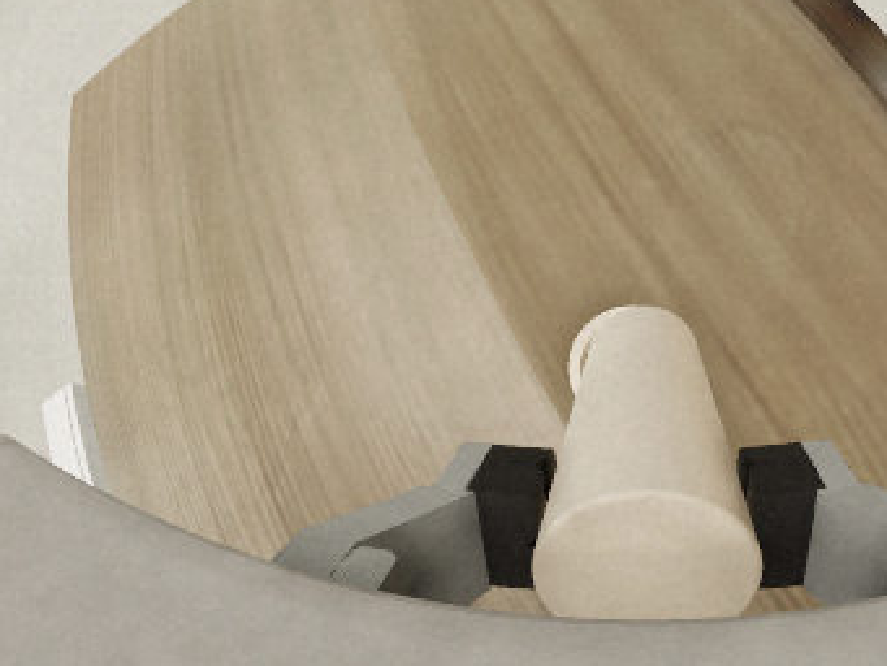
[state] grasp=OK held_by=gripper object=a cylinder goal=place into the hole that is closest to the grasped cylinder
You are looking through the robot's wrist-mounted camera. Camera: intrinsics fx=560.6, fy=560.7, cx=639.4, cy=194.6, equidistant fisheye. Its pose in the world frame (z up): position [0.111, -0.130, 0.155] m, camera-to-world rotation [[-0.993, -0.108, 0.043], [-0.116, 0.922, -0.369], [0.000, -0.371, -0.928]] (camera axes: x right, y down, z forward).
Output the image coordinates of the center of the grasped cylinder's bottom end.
(643, 357)
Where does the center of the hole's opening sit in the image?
(631, 367)
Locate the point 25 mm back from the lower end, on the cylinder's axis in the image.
(643, 394)
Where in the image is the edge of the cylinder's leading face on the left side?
(588, 356)
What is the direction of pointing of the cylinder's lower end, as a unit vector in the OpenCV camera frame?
[0.01, -0.06, 1.00]
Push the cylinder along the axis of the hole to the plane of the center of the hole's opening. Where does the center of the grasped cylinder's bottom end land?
(642, 365)
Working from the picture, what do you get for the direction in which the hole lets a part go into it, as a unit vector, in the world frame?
[0.00, 0.00, -1.00]
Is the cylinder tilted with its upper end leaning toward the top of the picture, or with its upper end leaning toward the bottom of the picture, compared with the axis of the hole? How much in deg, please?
25.3 degrees down
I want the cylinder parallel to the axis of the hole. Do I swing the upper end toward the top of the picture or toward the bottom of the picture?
Up
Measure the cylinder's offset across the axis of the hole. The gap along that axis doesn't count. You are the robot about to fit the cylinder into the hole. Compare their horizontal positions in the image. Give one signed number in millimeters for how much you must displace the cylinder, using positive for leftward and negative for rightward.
+3.7 mm
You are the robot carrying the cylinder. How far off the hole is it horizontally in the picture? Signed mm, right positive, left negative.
+3.7 mm
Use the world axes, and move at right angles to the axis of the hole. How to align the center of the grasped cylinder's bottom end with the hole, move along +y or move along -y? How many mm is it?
1.2 mm +y
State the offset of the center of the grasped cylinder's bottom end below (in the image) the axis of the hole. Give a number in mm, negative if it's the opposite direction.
-0.8
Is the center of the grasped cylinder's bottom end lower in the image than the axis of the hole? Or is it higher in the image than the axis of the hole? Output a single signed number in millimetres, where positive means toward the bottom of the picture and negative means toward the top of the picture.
-0.8
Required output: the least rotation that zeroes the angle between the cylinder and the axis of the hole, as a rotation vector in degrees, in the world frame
[25, 3, 0]
